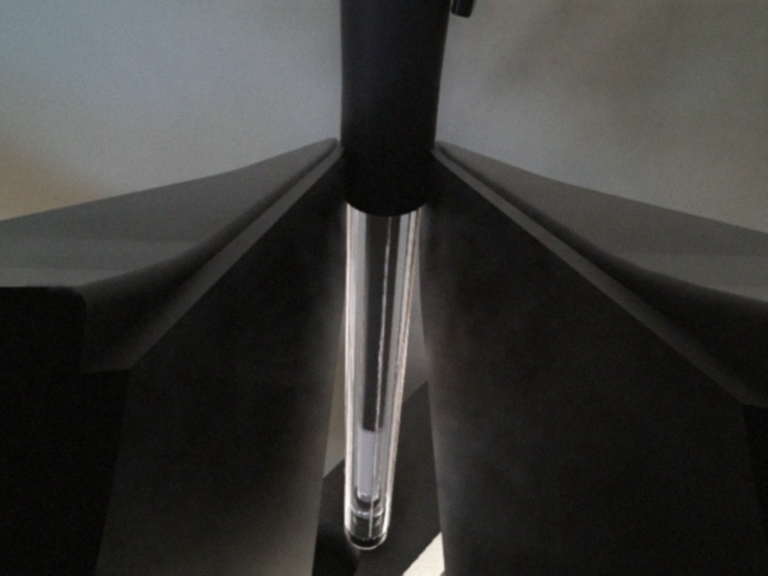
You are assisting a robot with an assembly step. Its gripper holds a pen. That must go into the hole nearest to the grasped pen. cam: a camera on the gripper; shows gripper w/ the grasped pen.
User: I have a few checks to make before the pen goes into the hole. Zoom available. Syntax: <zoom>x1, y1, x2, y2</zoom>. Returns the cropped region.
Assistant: <zoom>240, 356, 460, 576</zoom>
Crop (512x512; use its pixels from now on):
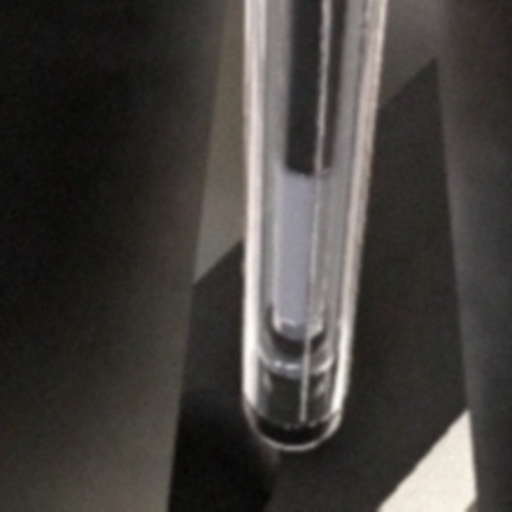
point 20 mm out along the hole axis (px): (203, 360)
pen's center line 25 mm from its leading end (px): (302, 242)
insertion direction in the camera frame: [-0.06, 0.65, 0.75]
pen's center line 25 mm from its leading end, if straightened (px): (307, 270)
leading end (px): (293, 409)
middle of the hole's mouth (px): (203, 462)
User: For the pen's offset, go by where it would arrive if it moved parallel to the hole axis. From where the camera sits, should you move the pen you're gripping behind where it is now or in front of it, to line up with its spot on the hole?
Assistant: In front
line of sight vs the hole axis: 21 deg
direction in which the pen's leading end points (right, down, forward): [-0.04, 0.72, 0.69]
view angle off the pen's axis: 28 deg
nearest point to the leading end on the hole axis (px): (203, 454)
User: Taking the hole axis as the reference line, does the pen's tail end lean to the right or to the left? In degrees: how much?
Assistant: 1 deg left
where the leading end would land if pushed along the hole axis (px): (292, 417)
